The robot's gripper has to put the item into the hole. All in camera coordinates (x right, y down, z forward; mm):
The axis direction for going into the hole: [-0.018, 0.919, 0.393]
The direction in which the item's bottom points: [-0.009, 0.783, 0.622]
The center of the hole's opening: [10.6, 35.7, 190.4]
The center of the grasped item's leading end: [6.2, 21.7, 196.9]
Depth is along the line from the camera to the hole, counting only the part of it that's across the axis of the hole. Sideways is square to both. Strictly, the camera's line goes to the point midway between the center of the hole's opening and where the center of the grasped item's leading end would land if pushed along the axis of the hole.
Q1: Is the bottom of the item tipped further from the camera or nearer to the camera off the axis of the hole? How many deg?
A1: 15° further
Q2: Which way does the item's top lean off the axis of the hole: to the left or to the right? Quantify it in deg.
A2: 0°
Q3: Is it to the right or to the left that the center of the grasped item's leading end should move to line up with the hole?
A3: Right
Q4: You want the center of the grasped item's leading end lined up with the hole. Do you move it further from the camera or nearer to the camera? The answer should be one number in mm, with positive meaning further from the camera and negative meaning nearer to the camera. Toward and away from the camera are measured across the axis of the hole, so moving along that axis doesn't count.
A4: -11.2
